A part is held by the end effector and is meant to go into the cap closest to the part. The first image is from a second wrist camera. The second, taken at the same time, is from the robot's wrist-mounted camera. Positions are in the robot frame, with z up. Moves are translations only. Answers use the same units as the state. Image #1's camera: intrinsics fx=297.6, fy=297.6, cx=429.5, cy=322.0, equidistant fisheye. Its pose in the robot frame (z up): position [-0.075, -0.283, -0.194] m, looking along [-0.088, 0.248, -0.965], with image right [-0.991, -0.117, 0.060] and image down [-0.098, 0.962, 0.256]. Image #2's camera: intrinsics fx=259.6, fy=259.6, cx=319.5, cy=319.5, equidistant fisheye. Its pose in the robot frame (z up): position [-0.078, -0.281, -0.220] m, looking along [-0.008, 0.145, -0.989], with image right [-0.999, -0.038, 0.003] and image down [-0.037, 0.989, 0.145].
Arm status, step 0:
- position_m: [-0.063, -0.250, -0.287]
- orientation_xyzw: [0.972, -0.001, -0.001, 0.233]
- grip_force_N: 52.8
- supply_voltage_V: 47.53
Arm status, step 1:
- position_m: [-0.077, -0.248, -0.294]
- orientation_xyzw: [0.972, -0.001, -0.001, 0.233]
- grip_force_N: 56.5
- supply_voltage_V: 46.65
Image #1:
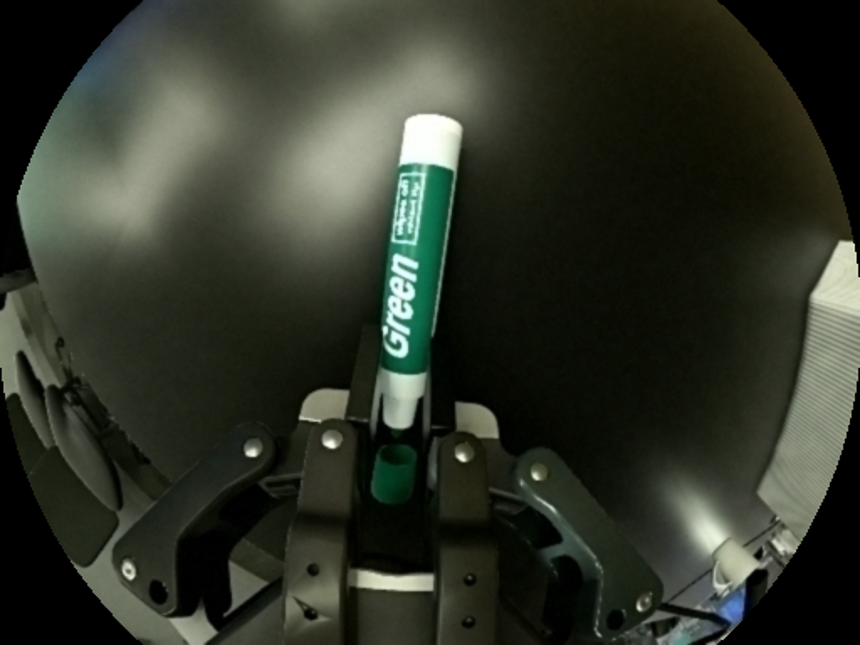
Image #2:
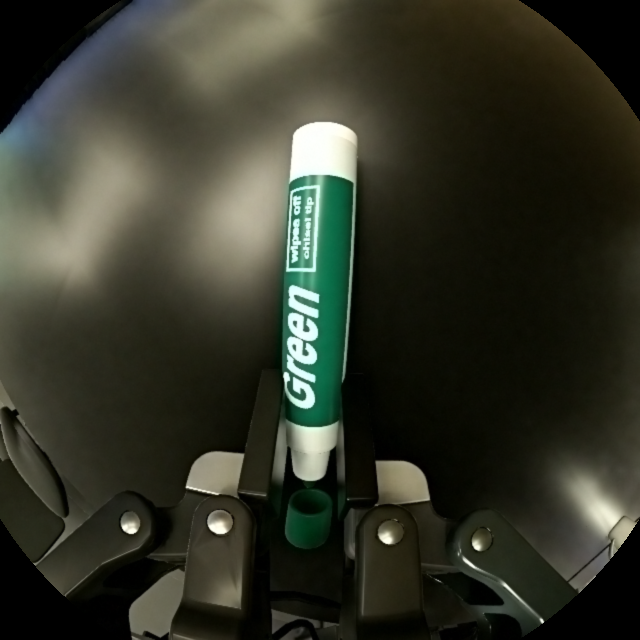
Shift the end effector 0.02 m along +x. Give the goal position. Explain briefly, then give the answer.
Now at [-0.077, -0.248, -0.294]
Move by [0.020, 0.000, 0.000]
x: -0.077 + 0.020 = -0.057
y: -0.248 + 0.000 = -0.248
z: -0.294 + 0.000 = -0.294
So: [-0.057, -0.248, -0.294]

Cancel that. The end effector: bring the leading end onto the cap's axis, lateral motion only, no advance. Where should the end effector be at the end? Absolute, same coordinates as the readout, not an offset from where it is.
[-0.078, -0.248, -0.295]

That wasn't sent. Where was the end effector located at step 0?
[-0.063, -0.250, -0.287]
